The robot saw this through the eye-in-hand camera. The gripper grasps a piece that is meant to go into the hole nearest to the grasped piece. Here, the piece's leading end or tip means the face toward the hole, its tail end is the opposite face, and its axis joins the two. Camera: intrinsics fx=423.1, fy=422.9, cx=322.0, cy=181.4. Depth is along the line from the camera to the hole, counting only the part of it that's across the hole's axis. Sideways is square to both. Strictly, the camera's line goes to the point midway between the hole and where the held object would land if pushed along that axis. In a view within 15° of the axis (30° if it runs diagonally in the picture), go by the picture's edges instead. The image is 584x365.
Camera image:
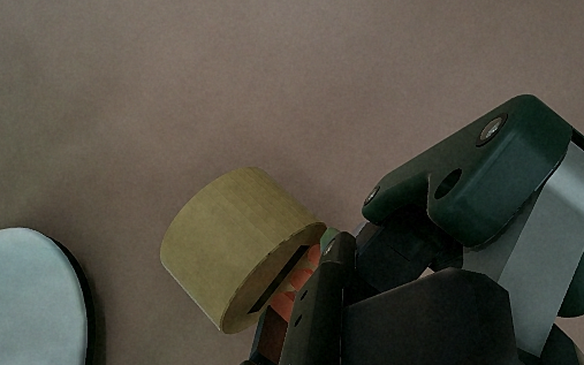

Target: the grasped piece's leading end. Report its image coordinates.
(295, 271)
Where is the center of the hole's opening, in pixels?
(278, 279)
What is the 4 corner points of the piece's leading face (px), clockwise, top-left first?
(315, 241), (322, 242), (276, 300), (267, 302)
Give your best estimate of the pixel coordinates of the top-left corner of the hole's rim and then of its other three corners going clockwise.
(300, 245), (310, 245), (258, 311), (246, 314)
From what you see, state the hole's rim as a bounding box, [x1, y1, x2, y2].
[246, 245, 310, 314]
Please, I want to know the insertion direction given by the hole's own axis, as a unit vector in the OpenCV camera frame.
[-0.72, -0.60, 0.36]
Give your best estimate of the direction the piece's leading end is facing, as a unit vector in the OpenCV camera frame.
[-0.72, -0.59, 0.36]
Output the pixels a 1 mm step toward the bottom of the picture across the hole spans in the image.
2.7
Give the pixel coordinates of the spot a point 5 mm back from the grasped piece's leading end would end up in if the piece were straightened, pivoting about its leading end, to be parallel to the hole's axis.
(304, 280)
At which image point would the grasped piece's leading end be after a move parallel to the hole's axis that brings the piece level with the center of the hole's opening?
(290, 267)
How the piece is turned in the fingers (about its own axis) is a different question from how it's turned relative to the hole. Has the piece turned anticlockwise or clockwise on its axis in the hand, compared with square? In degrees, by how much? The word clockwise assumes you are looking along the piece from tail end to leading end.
Clockwise, 1°
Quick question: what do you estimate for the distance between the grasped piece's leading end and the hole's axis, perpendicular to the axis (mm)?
6 mm
